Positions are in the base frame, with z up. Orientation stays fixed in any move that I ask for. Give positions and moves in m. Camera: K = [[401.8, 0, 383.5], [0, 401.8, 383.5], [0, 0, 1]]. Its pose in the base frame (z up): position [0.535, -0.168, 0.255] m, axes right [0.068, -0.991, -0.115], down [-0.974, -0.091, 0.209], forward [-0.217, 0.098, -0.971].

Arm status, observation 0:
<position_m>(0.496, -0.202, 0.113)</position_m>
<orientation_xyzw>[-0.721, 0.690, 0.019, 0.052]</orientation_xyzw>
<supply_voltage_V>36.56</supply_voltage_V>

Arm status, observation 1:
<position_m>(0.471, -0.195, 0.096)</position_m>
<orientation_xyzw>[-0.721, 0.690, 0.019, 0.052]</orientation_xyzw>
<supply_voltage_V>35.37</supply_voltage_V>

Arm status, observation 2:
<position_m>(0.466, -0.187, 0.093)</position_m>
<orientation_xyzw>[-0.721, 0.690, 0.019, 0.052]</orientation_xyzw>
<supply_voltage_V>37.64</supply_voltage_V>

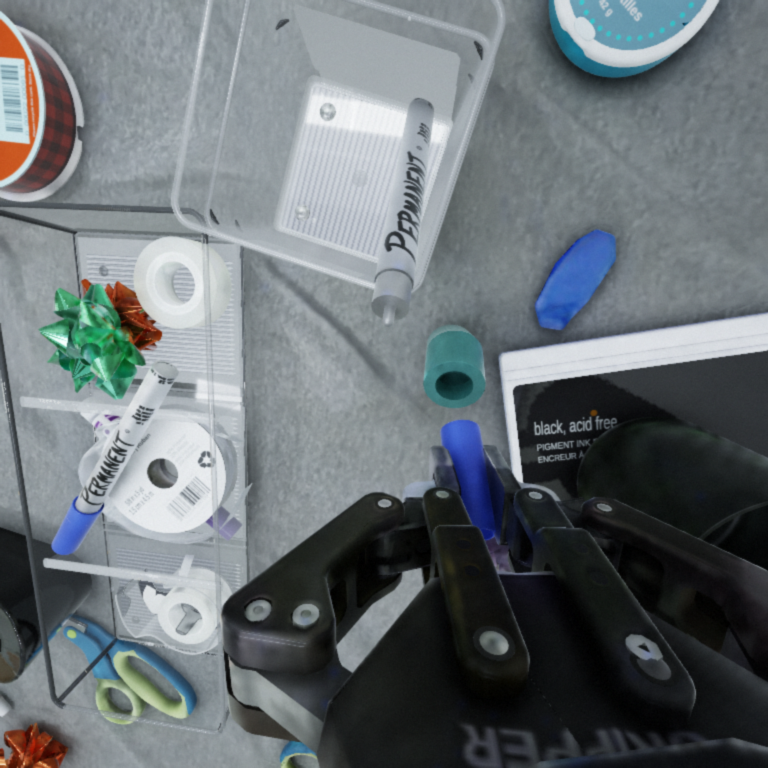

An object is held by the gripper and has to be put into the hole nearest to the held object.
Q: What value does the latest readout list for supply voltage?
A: 37.64 V
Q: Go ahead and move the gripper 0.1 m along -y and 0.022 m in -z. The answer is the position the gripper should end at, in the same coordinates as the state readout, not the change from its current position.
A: (0.466, -0.287, 0.071)
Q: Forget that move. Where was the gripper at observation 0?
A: (0.496, -0.202, 0.113)
